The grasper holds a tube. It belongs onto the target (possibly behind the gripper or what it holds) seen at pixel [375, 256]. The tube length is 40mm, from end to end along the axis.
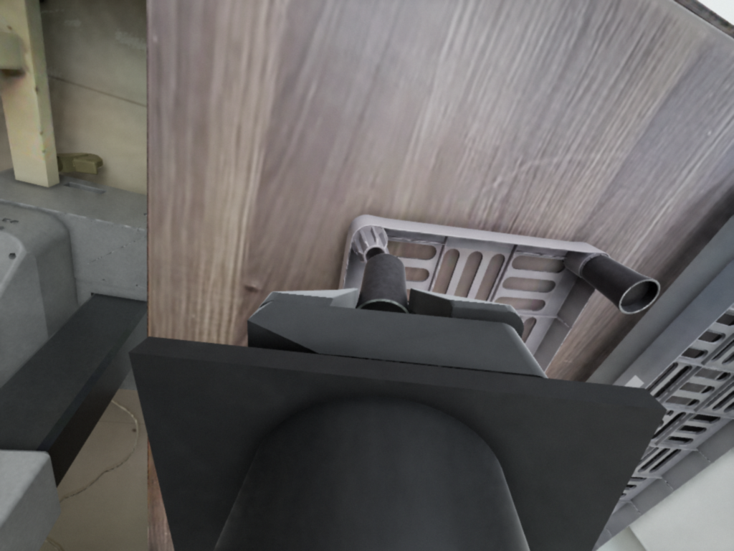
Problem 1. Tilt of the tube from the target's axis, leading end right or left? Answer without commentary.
Right
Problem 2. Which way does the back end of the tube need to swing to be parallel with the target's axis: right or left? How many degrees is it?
Right, 15 degrees
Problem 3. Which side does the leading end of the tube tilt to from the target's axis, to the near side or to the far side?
Near side
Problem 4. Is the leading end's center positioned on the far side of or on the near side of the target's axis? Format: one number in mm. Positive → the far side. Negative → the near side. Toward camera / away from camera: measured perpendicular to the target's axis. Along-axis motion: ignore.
3.4
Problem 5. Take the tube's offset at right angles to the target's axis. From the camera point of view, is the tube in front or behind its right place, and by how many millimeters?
Behind, 3.4 mm
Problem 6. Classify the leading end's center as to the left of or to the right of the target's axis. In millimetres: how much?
Right, 2.6 mm
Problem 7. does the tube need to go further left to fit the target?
yes
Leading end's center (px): (384, 268)
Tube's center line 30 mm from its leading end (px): (382, 305)
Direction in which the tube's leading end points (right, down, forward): [0.08, -0.63, 0.77]
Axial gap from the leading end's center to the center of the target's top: 10.9 mm
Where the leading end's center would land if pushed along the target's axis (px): (381, 259)
